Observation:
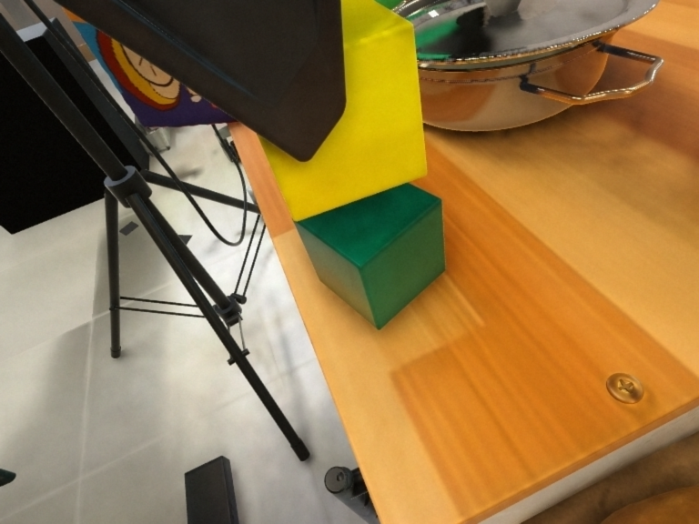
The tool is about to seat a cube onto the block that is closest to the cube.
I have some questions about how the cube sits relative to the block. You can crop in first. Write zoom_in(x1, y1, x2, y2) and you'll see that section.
zoom_in(230, 120, 490, 380)
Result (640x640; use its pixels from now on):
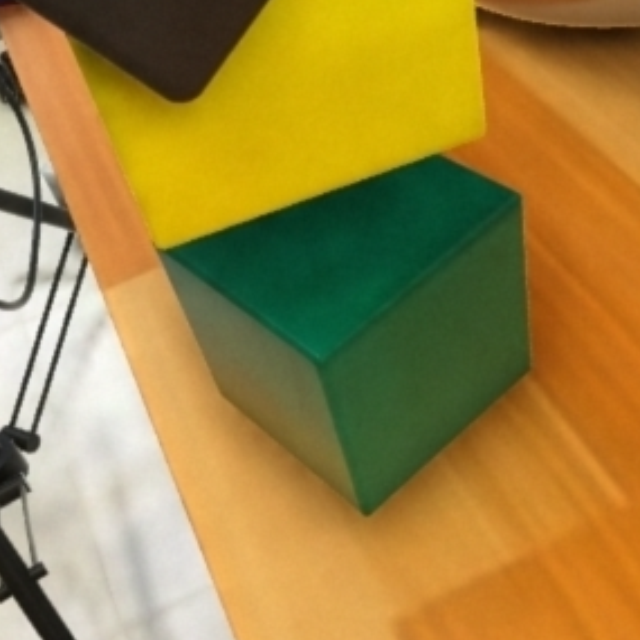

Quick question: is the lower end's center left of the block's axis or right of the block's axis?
Left

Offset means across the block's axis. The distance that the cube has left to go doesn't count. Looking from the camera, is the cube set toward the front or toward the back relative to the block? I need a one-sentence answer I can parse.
It is set toward the front.

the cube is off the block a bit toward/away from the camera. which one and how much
toward, 1.3 mm

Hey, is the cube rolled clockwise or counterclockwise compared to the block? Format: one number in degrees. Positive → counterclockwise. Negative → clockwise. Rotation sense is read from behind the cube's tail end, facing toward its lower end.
-24

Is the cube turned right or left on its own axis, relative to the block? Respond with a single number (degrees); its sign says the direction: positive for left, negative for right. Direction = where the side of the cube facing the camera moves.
24

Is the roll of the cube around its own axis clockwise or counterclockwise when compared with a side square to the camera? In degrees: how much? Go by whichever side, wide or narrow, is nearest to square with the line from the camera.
7 deg counterclockwise

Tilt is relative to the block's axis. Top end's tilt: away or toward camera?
away

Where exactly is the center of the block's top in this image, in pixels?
(328, 214)

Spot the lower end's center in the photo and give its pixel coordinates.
(281, 112)

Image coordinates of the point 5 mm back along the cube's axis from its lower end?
(268, 66)

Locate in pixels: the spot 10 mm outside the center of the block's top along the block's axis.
(308, 138)

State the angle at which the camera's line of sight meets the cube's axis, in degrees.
59

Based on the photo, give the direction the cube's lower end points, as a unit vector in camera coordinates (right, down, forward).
[0.22, 0.68, 0.70]

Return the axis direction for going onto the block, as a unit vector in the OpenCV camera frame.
[0.22, 0.65, 0.73]

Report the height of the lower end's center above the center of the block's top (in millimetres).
14.7

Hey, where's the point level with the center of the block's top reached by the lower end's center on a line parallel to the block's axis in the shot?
(313, 226)

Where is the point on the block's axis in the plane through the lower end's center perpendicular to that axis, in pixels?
(298, 99)

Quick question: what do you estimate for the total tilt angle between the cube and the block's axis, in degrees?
2
